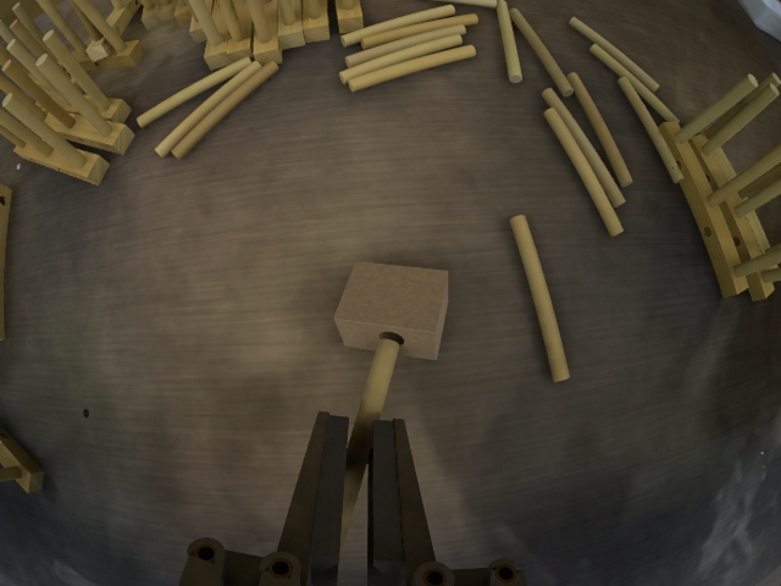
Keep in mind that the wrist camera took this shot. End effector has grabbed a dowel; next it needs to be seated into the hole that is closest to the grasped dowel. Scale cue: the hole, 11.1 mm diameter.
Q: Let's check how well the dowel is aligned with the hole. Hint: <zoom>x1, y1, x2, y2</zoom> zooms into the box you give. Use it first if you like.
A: <zoom>320, 300, 450, 430</zoom>
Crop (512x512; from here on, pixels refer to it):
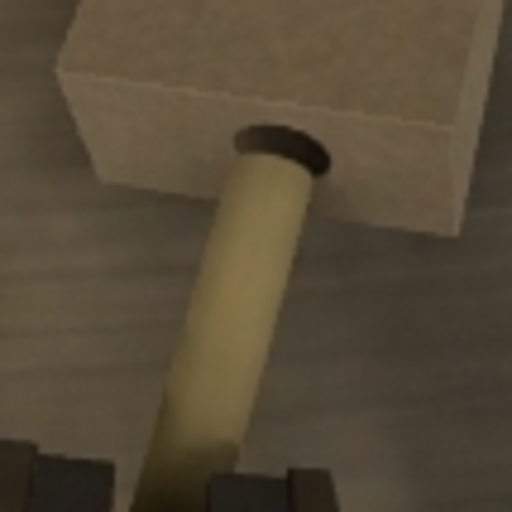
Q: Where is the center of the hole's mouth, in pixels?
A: (282, 152)
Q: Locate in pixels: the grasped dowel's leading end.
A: (273, 168)
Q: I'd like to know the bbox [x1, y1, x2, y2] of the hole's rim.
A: [233, 123, 332, 180]
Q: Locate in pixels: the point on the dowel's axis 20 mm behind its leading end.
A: (226, 337)
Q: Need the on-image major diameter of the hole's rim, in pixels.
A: 101
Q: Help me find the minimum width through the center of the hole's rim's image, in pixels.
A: 50
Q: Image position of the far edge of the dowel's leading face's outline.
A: (269, 182)
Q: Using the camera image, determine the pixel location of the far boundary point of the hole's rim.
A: (275, 176)
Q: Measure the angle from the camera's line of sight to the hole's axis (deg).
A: 60.5
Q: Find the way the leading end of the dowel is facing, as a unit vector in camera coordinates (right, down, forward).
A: [0.25, -0.84, 0.47]
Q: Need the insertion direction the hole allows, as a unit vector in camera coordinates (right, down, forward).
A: [0.24, -0.77, 0.59]
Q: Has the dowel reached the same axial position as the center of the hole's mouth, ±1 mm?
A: yes
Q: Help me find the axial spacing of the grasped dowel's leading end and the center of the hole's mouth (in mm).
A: 0.8
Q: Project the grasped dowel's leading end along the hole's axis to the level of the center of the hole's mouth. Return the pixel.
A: (275, 162)
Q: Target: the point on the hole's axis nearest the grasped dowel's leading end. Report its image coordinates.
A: (280, 158)
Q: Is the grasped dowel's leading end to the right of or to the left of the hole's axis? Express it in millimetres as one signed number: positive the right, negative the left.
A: -0.5
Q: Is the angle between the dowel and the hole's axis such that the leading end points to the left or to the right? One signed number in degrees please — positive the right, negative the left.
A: -0.1
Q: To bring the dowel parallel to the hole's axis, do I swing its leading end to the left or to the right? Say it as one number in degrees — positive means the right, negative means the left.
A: +0.1
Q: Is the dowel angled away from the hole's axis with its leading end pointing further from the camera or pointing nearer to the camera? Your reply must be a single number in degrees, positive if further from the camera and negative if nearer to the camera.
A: -7.9
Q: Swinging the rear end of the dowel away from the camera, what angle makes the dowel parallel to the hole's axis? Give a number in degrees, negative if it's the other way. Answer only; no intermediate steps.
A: -7.9
